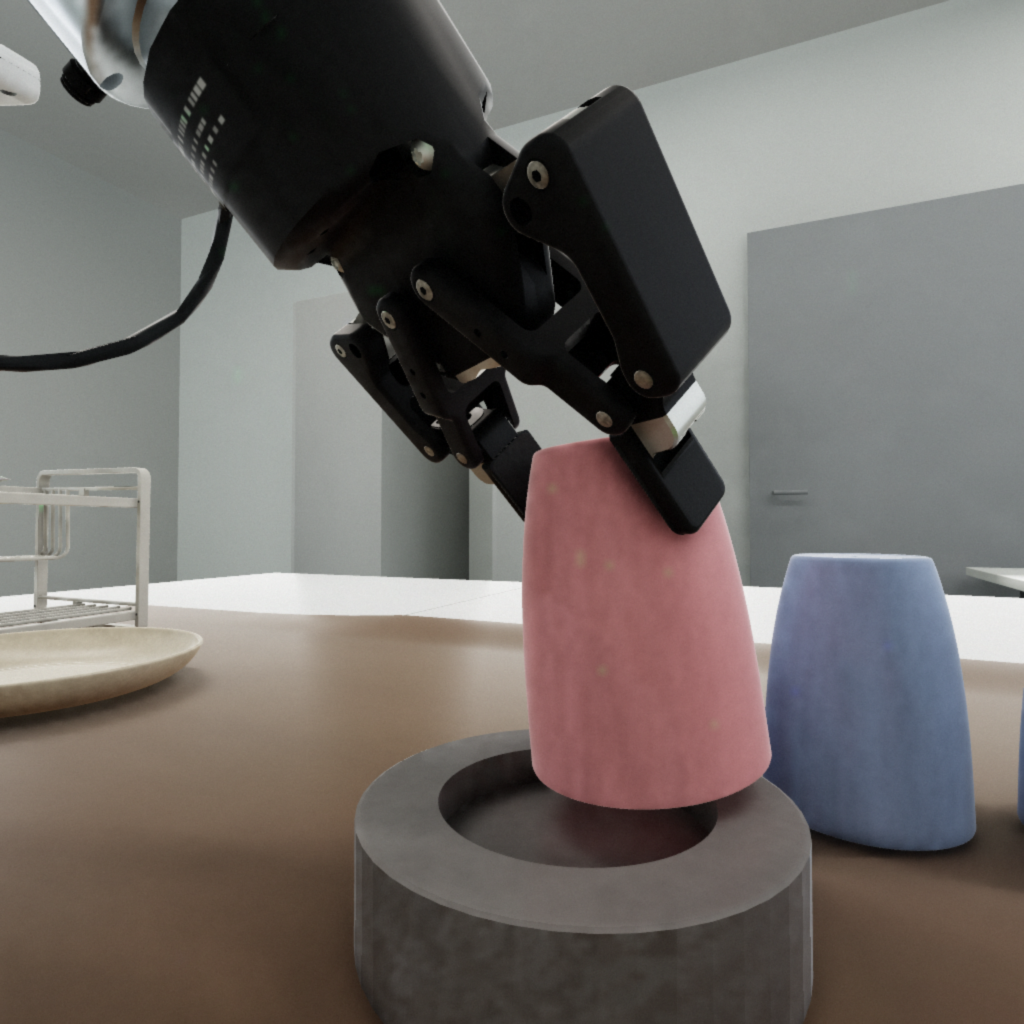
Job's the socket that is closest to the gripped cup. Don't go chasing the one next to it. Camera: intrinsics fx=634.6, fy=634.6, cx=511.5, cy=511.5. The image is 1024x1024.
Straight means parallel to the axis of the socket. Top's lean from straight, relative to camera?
3.5° toward the camera.
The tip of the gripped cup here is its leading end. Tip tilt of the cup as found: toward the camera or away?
As found, the tip is tilted 3.5° away from the camera.
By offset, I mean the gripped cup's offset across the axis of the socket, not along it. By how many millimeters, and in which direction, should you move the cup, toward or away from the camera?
22 mm toward the camera
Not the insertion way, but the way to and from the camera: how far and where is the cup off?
22 mm too far from the camera
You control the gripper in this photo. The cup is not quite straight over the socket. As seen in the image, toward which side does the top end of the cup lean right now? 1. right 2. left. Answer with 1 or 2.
2
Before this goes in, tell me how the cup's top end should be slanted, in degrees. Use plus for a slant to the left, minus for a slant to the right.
-6.3°
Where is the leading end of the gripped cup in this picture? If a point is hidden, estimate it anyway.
(647, 752)
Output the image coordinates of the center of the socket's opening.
(575, 794)
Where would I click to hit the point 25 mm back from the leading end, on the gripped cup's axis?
(638, 679)
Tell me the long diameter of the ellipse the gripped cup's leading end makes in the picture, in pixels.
239 px
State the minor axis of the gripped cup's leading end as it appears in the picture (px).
99 px
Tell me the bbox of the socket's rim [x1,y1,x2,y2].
[439, 747, 717, 867]
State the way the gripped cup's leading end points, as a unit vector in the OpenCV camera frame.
[0.12, 0.99, 0.02]
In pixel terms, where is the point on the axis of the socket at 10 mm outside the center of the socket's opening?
(574, 762)
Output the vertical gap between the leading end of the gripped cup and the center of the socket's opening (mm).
7 mm
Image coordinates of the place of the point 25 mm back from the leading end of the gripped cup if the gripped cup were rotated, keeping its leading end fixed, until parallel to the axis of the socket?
(647, 677)
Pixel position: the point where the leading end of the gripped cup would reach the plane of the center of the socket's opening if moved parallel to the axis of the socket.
(647, 772)
